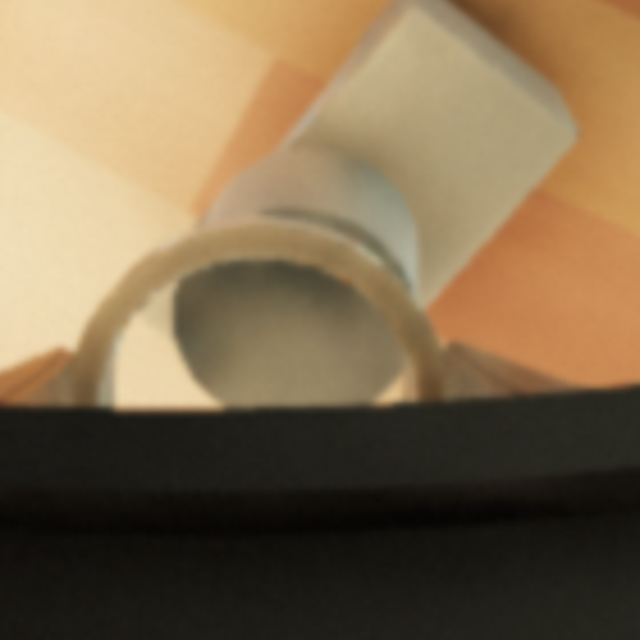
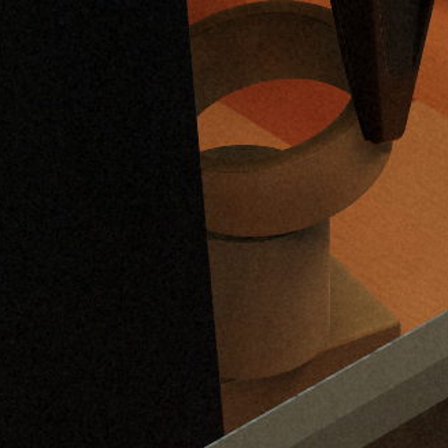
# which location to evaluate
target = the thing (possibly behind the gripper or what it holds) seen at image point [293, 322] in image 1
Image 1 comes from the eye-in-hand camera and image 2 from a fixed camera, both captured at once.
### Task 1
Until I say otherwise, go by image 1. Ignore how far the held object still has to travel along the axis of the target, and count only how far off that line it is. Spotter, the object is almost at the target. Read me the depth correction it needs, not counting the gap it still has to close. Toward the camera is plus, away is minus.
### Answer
+6.5 mm
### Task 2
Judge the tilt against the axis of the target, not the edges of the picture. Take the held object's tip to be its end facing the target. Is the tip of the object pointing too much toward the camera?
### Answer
No
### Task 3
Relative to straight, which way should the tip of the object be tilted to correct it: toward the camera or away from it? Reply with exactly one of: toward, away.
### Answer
toward
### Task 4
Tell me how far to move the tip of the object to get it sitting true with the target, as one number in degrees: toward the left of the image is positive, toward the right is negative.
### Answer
-3°
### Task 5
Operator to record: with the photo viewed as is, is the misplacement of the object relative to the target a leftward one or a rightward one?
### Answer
Leftward
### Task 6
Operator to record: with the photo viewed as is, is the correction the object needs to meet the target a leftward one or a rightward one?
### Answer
Rightward
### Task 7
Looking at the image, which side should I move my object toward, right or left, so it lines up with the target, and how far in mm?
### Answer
Right, 2.1 mm
